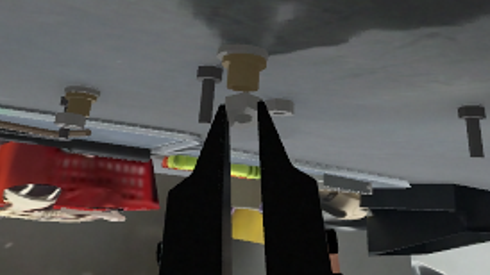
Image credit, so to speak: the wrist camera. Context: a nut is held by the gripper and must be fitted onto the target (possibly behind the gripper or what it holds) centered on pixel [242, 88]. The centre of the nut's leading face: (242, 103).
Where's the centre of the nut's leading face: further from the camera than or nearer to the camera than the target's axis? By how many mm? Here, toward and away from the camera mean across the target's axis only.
Unclear from this view: somewhere between 6.0 mm nearer and 4.0 mm further. I'd look again from closer, or from another side.
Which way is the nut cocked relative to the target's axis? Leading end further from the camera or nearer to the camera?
Further
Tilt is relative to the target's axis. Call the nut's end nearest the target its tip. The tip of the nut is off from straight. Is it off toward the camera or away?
away
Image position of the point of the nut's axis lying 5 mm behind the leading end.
(243, 118)
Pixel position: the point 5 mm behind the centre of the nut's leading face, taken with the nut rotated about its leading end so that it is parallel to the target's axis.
(241, 120)
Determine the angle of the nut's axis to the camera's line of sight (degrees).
58°
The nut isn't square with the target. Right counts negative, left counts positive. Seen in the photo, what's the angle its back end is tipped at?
-5°
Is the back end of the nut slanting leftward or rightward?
It slants rightward.
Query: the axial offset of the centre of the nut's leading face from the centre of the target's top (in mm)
4.8 mm
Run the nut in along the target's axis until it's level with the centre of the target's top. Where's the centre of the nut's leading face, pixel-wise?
(243, 88)
